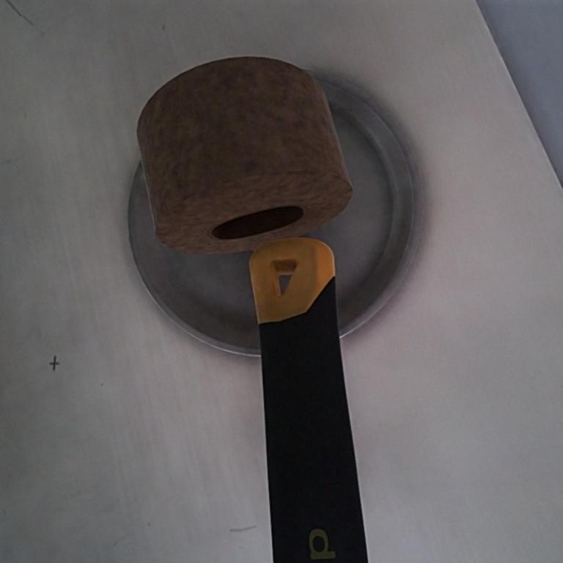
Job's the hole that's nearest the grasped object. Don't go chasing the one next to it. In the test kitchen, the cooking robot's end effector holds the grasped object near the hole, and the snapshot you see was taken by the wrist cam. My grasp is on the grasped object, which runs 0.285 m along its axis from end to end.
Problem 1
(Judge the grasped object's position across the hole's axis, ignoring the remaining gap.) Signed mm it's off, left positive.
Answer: -11.4 mm
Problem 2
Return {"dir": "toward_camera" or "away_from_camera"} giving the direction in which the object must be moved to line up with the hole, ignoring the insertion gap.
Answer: {"dir": "toward_camera"}
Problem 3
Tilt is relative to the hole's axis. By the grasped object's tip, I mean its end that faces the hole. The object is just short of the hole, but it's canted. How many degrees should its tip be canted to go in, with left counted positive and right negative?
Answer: +9°
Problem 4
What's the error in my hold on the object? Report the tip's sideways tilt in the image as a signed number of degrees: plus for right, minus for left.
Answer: 9°
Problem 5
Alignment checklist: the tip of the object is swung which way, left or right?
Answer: right
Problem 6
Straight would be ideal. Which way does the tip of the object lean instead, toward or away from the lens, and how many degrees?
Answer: Away from the lens, 8°
